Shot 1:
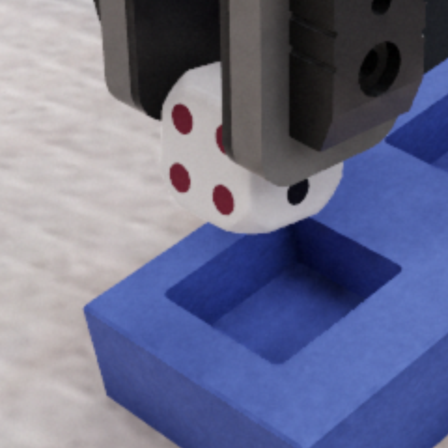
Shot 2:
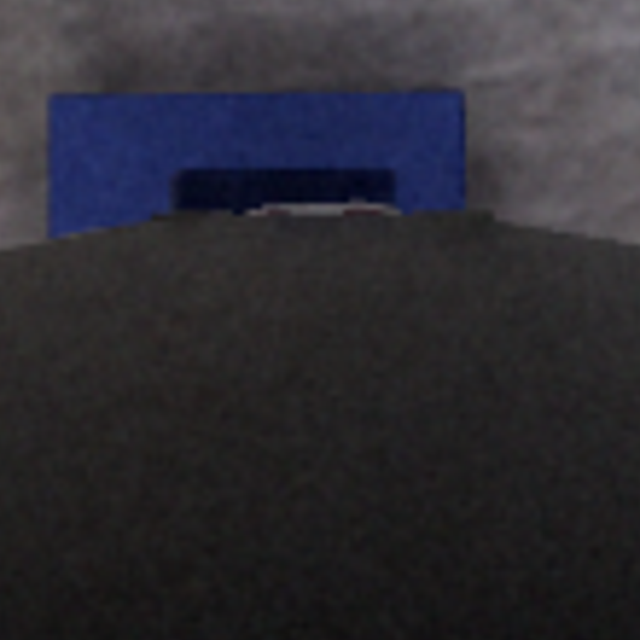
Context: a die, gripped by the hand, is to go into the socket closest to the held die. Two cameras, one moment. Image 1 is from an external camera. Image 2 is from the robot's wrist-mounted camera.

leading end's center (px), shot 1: (249, 201)
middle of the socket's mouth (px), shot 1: (283, 281)
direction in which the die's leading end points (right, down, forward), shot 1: [-0.10, 0.94, 0.33]
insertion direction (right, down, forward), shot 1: [0.08, 0.85, 0.53]
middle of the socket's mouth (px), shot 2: (285, 282)
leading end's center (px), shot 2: (320, 286)
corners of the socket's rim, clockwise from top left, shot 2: (170, 168), (397, 165), (401, 398), (171, 400)
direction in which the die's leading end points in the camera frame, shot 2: [0.00, -0.16, 0.99]
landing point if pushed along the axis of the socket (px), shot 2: (320, 279)
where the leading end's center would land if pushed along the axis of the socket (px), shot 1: (263, 272)

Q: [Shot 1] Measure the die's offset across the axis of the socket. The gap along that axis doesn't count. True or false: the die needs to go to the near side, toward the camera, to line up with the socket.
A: True

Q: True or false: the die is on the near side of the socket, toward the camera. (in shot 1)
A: False

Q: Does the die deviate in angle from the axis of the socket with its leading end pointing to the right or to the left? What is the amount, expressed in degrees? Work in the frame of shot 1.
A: left, 13°

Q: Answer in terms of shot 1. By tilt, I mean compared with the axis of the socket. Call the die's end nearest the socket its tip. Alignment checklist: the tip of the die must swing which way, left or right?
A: right

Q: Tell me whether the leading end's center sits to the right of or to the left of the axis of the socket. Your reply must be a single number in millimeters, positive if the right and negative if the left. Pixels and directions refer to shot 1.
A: -2

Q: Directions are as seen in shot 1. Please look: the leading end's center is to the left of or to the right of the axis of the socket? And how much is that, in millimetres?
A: left, 2 mm

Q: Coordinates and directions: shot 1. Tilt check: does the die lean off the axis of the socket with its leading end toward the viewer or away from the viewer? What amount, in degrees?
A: toward, 10°

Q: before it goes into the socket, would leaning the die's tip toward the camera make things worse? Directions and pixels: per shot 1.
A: yes
